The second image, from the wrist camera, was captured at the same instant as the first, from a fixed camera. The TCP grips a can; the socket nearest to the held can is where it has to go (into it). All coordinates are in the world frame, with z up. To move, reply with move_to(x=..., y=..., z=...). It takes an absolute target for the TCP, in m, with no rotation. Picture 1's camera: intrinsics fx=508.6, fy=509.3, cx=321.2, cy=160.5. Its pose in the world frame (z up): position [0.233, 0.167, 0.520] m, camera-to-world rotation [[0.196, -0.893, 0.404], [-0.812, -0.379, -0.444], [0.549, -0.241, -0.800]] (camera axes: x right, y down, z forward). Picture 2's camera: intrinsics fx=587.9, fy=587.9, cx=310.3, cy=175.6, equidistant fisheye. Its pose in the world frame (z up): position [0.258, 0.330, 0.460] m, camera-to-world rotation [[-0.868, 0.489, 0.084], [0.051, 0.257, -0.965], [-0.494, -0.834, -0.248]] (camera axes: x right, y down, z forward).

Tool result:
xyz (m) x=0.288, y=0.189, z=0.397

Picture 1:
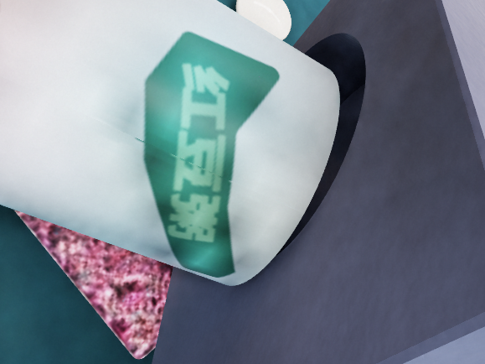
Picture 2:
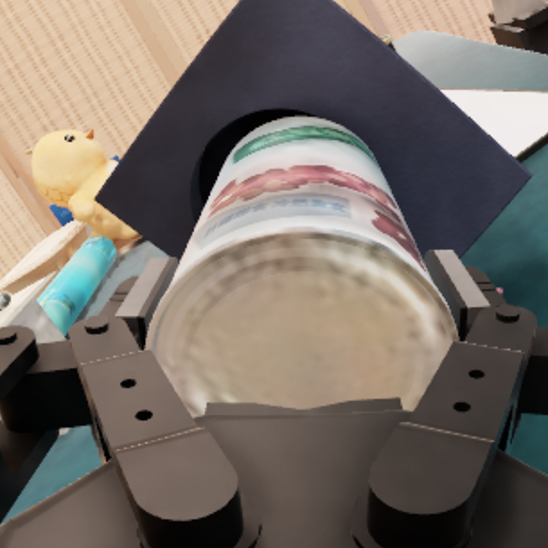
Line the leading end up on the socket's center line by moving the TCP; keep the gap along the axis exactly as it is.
move_to(x=0.295, y=0.189, z=0.401)
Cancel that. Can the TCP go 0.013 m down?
move_to(x=0.288, y=0.189, z=0.384)
